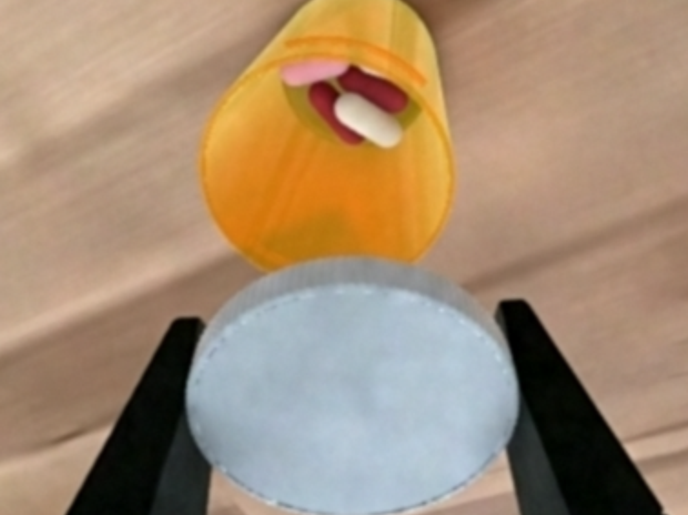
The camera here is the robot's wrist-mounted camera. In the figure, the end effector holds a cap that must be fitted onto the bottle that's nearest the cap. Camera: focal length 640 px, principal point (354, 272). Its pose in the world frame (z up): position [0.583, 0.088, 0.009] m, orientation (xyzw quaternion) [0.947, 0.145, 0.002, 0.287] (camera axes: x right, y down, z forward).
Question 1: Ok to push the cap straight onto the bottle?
No. Swing the cap's tail end 5° left, pivoting on its leading end. Shift the cap 9.7 mm left and 19.3 mm toward the camera. Then push it straight on.

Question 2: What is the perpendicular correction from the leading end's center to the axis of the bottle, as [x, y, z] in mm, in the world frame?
[-11.9, 18.0, 0.0]

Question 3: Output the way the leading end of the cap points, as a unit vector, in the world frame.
[-0.09, -0.01, -1.00]

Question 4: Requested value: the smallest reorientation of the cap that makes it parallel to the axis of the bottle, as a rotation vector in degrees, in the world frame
[0, -5, 0]

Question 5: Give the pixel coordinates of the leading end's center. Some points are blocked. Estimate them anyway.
(352, 387)

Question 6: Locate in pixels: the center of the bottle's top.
(325, 185)

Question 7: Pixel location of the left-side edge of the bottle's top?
(197, 161)

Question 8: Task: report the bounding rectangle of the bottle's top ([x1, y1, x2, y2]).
[199, 53, 455, 290]

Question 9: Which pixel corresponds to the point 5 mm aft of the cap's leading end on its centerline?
(353, 412)

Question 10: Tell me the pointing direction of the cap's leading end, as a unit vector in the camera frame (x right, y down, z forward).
[-0.01, -0.56, 0.83]

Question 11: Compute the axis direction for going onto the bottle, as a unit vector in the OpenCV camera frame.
[0.08, -0.54, 0.83]

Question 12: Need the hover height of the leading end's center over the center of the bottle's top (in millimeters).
24.4

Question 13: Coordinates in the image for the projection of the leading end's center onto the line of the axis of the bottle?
(303, 266)

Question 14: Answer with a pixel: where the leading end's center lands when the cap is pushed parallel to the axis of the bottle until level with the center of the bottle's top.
(364, 292)
